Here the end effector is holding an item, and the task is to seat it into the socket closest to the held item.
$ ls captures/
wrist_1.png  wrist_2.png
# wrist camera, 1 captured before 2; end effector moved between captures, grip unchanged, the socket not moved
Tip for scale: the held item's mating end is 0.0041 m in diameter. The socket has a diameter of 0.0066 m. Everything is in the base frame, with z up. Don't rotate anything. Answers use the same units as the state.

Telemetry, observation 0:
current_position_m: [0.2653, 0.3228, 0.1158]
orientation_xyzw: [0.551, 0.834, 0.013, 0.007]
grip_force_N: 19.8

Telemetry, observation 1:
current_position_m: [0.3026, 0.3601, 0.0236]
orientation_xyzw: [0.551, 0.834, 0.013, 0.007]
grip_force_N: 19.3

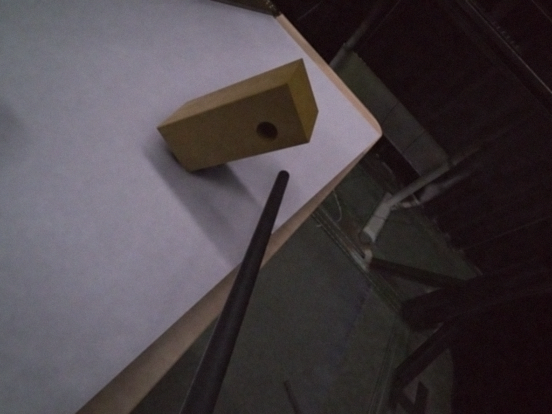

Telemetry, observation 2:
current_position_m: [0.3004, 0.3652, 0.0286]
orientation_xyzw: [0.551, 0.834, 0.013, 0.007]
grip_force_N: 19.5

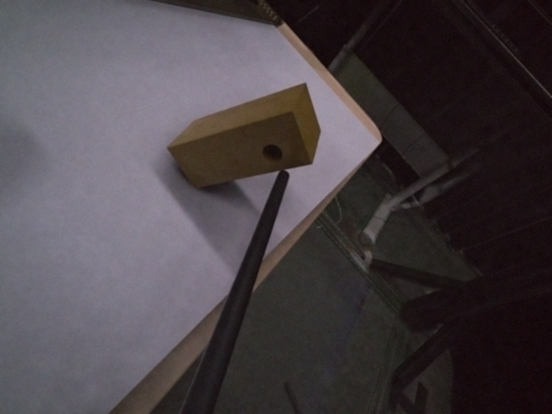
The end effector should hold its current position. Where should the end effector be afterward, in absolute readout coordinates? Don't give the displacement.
[0.3004, 0.3652, 0.0286]

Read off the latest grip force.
19.5 N
